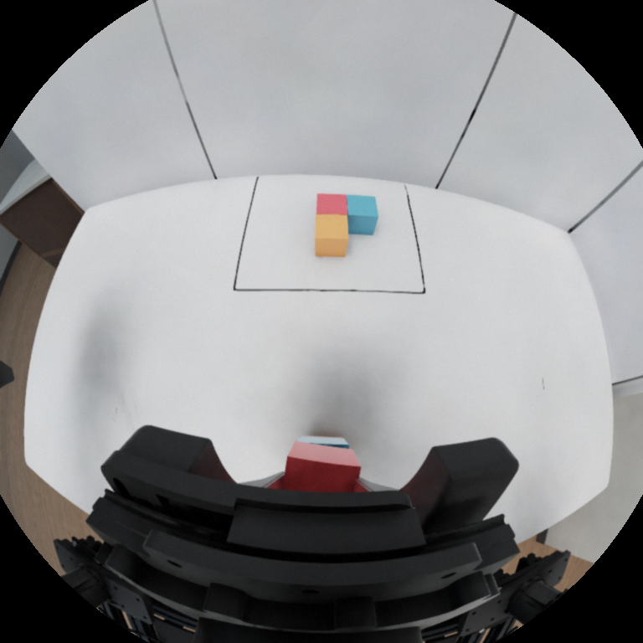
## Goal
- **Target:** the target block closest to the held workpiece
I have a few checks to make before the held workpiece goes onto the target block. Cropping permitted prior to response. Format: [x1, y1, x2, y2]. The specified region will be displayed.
[270, 390, 390, 510]
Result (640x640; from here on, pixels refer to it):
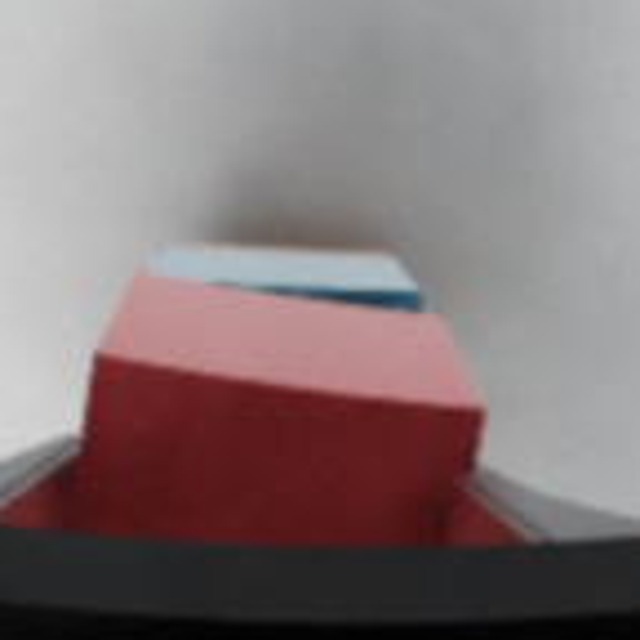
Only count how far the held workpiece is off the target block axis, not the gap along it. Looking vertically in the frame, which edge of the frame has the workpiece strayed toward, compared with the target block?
The top edge
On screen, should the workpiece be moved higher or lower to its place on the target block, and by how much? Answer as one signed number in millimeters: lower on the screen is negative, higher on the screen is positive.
-2.1 mm
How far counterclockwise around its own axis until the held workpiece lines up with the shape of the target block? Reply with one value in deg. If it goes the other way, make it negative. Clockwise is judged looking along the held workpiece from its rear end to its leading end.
6
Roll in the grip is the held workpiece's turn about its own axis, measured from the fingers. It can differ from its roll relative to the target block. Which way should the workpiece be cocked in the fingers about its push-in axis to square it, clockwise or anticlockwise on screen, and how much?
anticlockwise, 7°
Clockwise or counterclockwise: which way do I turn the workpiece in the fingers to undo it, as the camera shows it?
counterclockwise
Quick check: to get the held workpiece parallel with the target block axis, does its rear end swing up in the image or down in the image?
up
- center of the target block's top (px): [275, 417]
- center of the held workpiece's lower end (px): [262, 435]
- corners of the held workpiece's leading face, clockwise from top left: [133, 269], [440, 315], [387, 584], [90, 541]
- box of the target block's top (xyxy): [128, 275, 423, 547]
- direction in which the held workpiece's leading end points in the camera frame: [0.00, 0.25, 0.97]
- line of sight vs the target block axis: 14 deg
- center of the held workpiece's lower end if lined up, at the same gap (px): [277, 450]
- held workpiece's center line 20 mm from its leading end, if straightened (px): [263, 477]
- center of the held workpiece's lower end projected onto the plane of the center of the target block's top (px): [261, 404]
